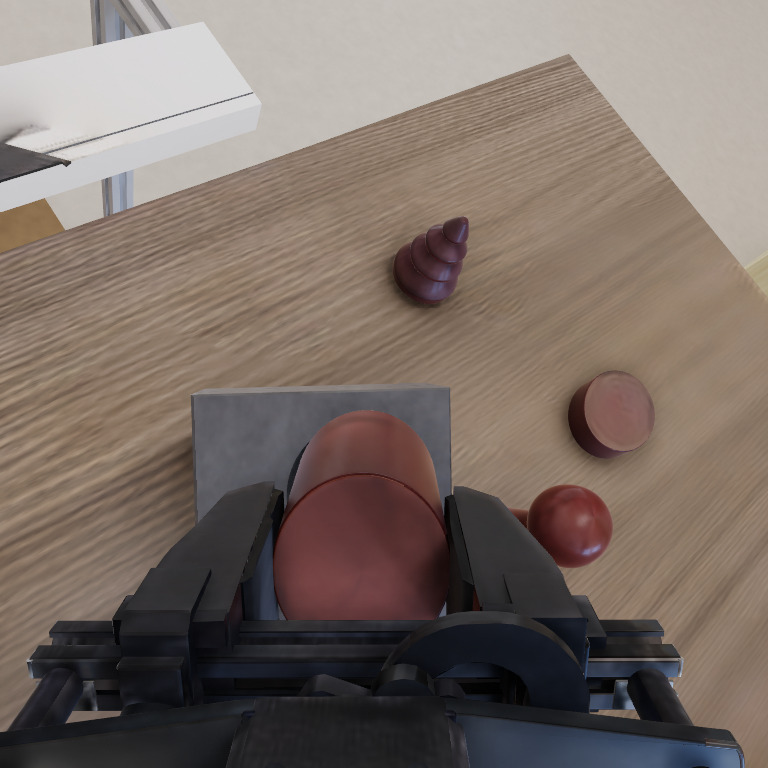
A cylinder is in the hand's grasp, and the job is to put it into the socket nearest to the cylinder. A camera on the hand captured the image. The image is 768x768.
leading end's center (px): [366, 487]
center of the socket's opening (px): [347, 495]
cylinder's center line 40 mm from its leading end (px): [364, 570]
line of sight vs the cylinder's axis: 23.9 deg
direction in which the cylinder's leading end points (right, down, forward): [-0.02, -0.26, 0.97]
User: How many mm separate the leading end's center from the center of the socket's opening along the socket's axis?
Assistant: Hard to tell from nearly end-on: probably 20 to 41 mm. A look from the side would help.
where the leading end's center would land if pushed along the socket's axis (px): [353, 467]
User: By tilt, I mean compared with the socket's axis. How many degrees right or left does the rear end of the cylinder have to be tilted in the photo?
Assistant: 7.4° right.
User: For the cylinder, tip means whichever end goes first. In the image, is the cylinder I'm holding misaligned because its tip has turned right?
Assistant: Yes
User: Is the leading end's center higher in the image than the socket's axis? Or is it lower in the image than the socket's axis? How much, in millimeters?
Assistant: higher, 8.5 mm
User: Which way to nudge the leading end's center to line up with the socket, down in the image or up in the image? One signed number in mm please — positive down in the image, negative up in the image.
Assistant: 8.5
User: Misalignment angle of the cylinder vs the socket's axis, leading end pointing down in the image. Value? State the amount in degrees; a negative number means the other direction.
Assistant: -12.7
